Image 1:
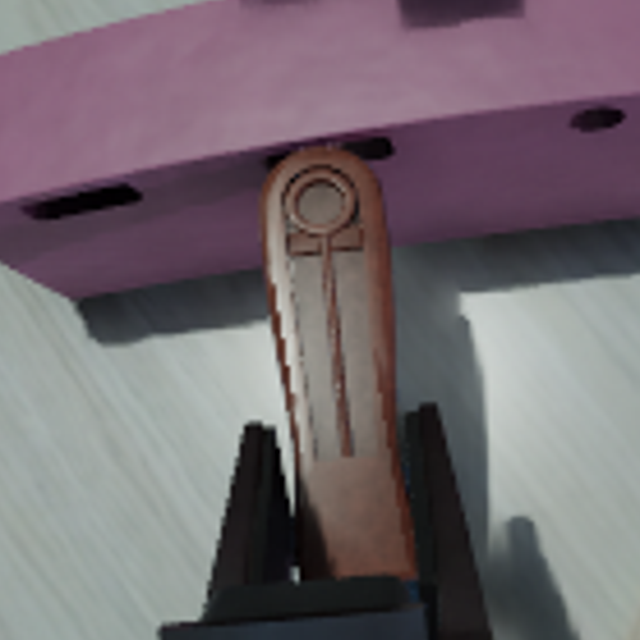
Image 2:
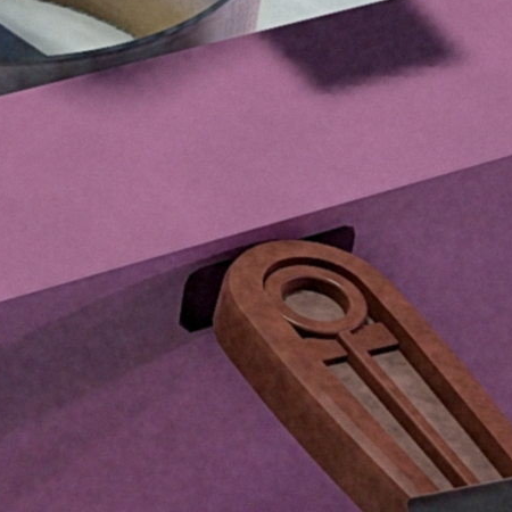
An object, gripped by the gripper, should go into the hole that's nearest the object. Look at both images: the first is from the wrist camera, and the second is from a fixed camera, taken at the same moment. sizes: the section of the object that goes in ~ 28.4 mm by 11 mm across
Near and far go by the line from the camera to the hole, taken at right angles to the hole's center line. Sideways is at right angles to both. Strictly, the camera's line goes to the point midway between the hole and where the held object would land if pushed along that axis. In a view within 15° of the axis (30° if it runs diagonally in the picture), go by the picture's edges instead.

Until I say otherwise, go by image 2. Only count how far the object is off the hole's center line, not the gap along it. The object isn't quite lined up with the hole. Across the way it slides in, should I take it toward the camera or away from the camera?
away
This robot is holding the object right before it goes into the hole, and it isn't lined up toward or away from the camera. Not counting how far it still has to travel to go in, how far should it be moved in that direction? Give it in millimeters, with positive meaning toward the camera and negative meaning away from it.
-4.4 mm
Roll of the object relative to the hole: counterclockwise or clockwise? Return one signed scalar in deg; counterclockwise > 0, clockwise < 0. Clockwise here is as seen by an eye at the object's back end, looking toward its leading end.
-7
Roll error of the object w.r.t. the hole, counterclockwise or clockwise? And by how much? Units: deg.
Clockwise, 7°
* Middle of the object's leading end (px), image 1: (316, 152)
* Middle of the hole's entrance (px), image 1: (328, 156)
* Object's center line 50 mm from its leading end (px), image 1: (337, 361)
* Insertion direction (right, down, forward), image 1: [-0.09, -0.99, 0.10]
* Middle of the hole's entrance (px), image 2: (267, 279)
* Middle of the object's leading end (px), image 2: (261, 263)
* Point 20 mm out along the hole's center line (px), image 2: (336, 361)
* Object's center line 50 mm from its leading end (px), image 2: (442, 475)
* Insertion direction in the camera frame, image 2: [-0.52, -0.60, 0.61]
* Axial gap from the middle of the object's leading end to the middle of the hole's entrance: 0.2 mm
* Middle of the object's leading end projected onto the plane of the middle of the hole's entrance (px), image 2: (260, 262)
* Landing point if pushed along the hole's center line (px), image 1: (316, 151)
